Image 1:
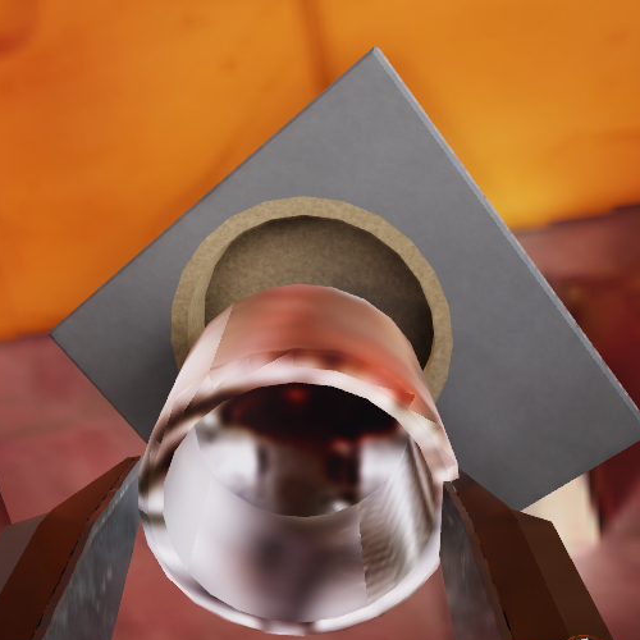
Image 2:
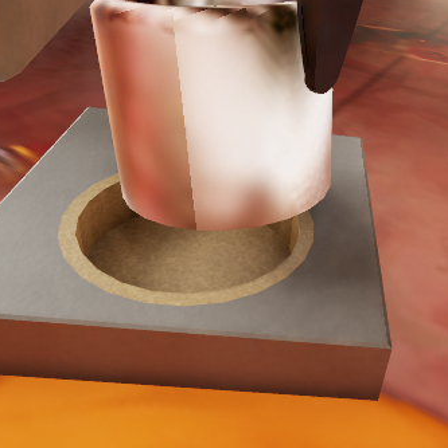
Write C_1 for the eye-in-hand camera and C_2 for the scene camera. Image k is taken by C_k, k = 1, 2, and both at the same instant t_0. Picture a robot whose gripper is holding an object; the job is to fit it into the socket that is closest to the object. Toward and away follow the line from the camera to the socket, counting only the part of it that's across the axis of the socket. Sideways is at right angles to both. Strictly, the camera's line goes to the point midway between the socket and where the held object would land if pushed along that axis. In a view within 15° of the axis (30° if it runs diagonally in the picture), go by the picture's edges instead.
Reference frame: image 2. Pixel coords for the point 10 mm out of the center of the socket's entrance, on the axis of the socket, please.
(193, 186)
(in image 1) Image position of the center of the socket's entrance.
(308, 342)
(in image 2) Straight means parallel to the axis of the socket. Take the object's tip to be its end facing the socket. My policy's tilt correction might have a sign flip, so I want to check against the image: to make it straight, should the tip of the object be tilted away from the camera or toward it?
The tip should be tilted away from the camera.
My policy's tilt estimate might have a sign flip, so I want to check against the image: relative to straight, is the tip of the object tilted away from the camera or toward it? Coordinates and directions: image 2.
The tip is tilted toward the camera.
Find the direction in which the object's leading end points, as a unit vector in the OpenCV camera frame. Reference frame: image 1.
[-0.02, -0.38, 0.93]
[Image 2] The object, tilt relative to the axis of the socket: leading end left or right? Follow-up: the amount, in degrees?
right, 6 degrees
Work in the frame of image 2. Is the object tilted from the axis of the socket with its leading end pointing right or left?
right
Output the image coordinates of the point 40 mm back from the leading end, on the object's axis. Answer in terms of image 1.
(301, 493)
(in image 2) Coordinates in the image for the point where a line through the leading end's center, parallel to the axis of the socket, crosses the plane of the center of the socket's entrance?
(229, 203)
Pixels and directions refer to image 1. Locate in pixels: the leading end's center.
(302, 405)
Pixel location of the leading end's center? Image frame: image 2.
(230, 179)
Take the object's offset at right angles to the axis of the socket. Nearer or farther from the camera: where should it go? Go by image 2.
nearer
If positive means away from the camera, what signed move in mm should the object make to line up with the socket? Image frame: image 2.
-8 mm
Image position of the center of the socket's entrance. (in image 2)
(193, 220)
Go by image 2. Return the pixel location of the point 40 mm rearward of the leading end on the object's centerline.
(217, 20)
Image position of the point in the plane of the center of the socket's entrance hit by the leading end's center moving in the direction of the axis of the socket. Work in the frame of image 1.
(308, 393)
